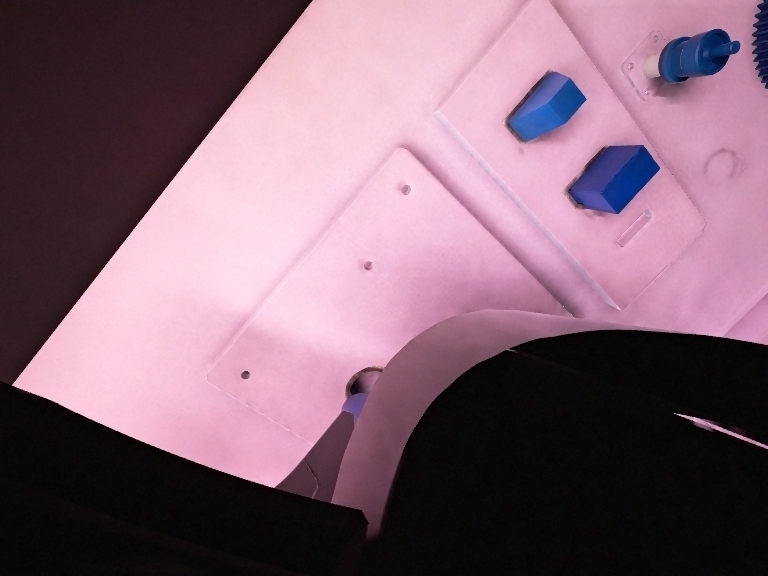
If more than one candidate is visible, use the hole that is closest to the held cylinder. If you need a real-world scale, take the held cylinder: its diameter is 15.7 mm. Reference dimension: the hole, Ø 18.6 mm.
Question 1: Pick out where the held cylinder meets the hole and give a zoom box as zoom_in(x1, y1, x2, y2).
zoom_in(300, 320, 450, 470)
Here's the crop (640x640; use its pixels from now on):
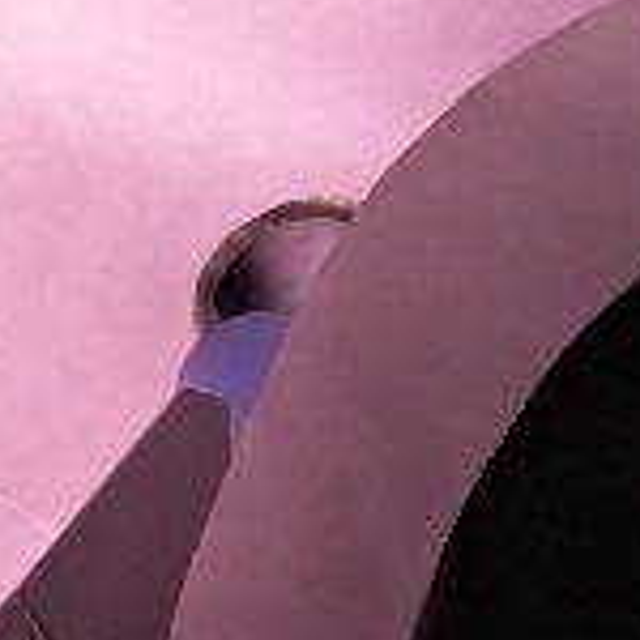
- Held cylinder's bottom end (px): (261, 396)
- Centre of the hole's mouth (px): (310, 305)
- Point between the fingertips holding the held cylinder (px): (282, 484)
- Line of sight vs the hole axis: 33.3°
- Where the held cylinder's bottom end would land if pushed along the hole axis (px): (248, 343)
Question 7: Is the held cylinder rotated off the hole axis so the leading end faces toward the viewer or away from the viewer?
Away
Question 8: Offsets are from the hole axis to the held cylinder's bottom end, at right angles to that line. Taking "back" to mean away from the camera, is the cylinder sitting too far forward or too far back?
too far back
